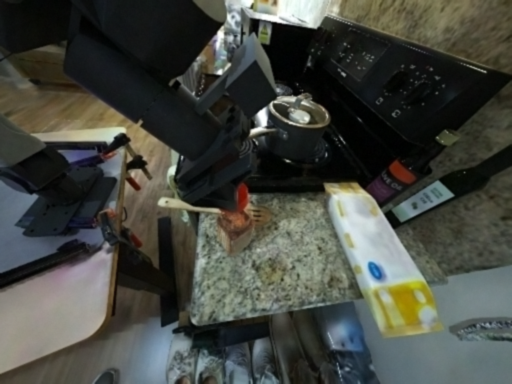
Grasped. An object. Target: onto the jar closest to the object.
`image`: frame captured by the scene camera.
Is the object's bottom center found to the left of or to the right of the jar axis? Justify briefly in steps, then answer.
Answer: Bottom at (232, 199), jar at (236, 210)
Gap along the axis ≈ 4.8 mm
Pushed straight on, it lands at (232, 201)
Its miss has a component of 4.4 px to the left
Scale that way ≈ 0.59 px/mm
Offset = 4.4 / 0.59 = 7.5 mm
Answer: Left
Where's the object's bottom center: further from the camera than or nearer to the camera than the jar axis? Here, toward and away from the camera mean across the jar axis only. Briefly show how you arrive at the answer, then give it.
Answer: Bottom at (232, 199), jar at (236, 210)
Gap along the axis ≈ 4.8 mm
Pushed straight on, it lands at (232, 201)
Its miss has a component of 9.7 px further from the camera
Scale that way ≈ 0.49 px/mm
Offset = 9.7 / 0.49 = 19.8 mm
Answer: Further
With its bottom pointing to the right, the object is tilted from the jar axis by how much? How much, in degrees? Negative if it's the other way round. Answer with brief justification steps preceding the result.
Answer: Bottom at (232, 199)
10 mm back along its center line: (231, 196)
If it were straight, that would be at (232, 196)
The difference has a component of 0.9 px to the left
At about 0.6 px/mm, that's 0.9 / 0.6 = 1.5 mm
Its rear end leans asin(1.5 / 10) = 9° that way, so its bottom points to the right
Answer: 9
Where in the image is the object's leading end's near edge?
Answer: (231, 214)
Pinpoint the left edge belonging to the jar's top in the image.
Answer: (220, 210)
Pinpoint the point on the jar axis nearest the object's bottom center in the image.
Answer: (236, 209)
